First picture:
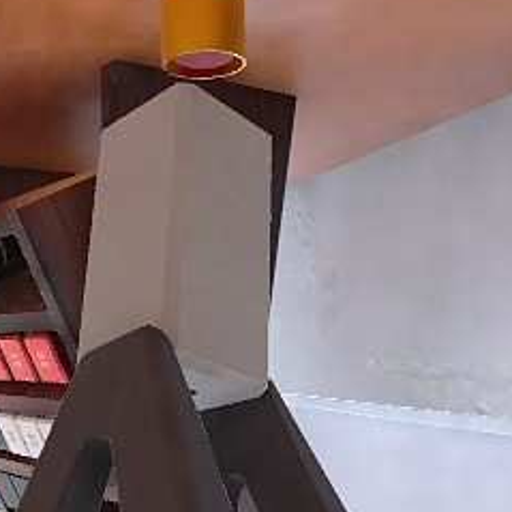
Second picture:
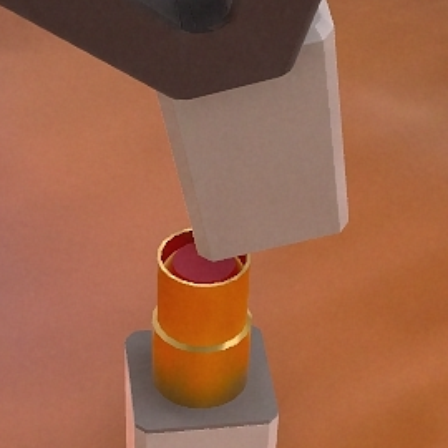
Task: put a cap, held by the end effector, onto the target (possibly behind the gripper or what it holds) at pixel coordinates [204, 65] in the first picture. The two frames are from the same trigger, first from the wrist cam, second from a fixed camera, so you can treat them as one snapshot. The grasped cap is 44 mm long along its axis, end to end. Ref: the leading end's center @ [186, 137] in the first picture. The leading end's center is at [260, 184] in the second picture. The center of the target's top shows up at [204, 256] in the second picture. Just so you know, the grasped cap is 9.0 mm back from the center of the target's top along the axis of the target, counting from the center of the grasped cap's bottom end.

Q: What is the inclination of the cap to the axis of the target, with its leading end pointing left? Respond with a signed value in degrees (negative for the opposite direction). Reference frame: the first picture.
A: -4
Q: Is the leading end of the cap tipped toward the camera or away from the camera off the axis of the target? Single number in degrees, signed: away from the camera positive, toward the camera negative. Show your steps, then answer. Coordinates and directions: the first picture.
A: If it were straight, the cap would be seen about 76° from end-on
It's seen about 55° from end-on
Its tail end leans 76 - 55 = 21° toward the camera, so its leading end points away from the camera
Final answer: 21
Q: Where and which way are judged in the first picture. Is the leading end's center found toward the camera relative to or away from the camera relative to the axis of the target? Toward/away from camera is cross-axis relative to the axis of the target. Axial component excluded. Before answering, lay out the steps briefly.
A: The first picture: leading end at [186, 137], target at [204, 65]
The second picture: leading end at [260, 184], target at [204, 256]
Let g be the gap along the axis, d the offset away from the first picture's camera, and s the offset to the right in the first picture
s ≈ -3.2 mm
In the first picture it looks 11.3 mm out along the axis: 0.95 g + 0.32 d = 11.3
In the second picture it looks 7.6 mm across the axis (right is positive): 0.56 d - 0.83 s = 7.6
Solving: g = 8.9 mm, d = 8.8 mm
Final answer: away
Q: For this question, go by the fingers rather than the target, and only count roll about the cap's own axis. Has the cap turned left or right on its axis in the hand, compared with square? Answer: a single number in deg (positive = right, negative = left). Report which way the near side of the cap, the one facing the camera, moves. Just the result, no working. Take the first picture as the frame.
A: -3
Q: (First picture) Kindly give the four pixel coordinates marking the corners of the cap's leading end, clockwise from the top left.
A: [95, 134], [185, 77], [278, 140], [187, 186]
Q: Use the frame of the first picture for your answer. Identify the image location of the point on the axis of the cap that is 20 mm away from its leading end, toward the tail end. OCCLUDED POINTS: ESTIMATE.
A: [179, 245]
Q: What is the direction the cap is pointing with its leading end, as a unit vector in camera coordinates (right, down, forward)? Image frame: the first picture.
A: [0.06, -0.92, 0.39]
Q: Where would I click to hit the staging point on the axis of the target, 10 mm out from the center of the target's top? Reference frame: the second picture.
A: [206, 200]
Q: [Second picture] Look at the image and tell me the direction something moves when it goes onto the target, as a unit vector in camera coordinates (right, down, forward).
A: [-0.11, 0.76, 0.64]
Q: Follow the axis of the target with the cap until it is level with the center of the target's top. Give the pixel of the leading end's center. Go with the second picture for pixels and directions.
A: [257, 233]
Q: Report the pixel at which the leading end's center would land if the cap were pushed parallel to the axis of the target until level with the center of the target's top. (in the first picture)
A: [184, 83]
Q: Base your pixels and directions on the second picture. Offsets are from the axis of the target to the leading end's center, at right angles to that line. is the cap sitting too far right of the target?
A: yes
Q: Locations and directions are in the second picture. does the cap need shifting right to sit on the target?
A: no
